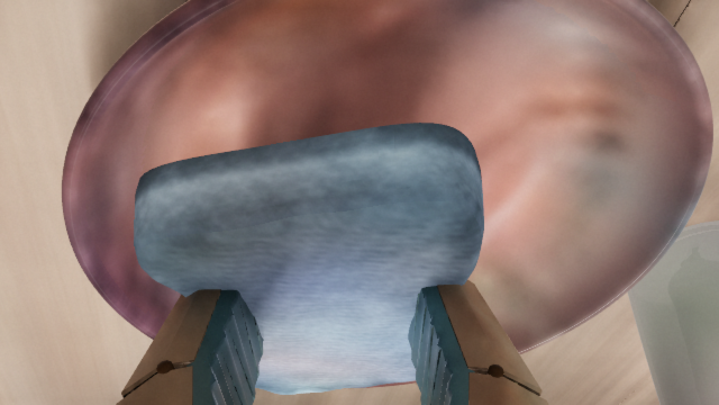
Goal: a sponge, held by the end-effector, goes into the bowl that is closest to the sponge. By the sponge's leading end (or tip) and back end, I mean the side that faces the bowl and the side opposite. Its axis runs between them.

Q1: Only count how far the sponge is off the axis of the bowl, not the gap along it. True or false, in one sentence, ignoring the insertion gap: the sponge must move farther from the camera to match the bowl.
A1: True, it must move farther from the camera.
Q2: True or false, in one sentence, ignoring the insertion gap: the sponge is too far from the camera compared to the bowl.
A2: False, it is not too far from the camera.
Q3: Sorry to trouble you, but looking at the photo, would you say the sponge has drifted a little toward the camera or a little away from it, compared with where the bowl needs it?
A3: toward
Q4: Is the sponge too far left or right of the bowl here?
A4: left
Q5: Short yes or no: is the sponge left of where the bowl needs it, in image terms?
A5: Yes
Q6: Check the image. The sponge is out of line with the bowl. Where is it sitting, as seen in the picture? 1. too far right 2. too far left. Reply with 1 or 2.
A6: 2
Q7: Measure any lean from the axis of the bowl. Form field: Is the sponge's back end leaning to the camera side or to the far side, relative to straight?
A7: The back end leans 11° to the far side.
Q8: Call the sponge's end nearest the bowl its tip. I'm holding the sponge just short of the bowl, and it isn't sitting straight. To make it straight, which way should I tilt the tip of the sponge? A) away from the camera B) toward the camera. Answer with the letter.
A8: A
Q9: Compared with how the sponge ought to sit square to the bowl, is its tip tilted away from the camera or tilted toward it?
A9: Toward it
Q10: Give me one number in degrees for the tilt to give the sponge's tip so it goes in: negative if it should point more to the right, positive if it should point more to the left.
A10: +2°
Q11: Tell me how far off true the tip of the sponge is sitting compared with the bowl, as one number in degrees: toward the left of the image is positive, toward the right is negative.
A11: -2°
